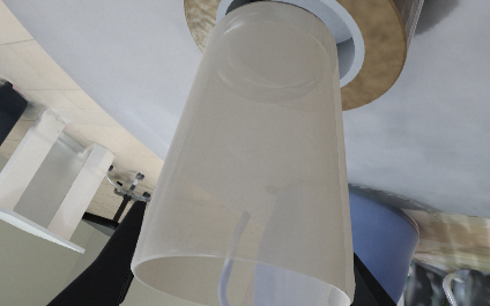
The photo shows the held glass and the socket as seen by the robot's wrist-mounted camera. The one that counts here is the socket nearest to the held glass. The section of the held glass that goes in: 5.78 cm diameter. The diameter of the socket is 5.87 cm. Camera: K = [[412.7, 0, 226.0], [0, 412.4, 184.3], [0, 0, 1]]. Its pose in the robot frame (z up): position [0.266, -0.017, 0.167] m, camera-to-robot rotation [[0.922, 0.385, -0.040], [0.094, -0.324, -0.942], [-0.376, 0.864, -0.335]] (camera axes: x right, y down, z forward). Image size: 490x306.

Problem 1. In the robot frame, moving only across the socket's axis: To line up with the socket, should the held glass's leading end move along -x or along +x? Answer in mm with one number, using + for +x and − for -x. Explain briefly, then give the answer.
Move right ≈ 4.6 mm, along [1.00, -0.06, 0.00]
Move farther from the camera ≈ 2.9 mm, along [-0.06, -1.00, 0.00]
x: 4.6 × 1.0 + 2.9 × -0.06 = 4.4 mm
Final answer: 4.4
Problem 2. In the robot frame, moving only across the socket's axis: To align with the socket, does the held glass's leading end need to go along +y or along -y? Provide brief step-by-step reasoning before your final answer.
Move right ≈ 4.6 mm, along [1.00, -0.06, 0.00]
Move farther from the camera ≈ 2.9 mm, along [-0.06, -1.00, 0.00]
y: 4.6 × -0.06 + 2.9 × -1.0 = -3.2 mm
Final answer: -y
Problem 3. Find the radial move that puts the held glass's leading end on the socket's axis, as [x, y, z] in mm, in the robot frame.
[4.4, -3.1, 0.0]
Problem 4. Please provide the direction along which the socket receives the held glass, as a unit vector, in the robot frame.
[0.00, 0.00, -1.00]
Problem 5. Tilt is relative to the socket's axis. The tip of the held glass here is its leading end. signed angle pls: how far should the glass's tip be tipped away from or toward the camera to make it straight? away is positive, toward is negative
-8°
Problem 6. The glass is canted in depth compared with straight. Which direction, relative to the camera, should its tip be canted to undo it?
Toward the camera
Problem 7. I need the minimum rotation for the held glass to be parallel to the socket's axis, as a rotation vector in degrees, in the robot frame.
[7, -13, 0]
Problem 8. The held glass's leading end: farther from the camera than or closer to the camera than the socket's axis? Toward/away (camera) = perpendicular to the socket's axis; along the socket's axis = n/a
Closer
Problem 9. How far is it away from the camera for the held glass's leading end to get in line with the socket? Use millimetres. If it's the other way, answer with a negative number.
2.9
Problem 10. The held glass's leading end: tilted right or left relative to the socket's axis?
Left
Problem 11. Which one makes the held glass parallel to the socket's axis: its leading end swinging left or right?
Right
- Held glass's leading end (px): (271, 52)
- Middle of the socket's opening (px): (286, 44)
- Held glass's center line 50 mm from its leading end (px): (257, 152)
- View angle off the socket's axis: 50 degrees
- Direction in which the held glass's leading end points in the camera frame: [0.15, -0.88, 0.45]
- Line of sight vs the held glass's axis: 45 degrees
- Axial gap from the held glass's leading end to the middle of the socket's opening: 9.2 mm
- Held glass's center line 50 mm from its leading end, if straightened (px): (226, 151)
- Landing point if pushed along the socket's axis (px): (278, 35)
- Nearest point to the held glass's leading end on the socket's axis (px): (279, 60)
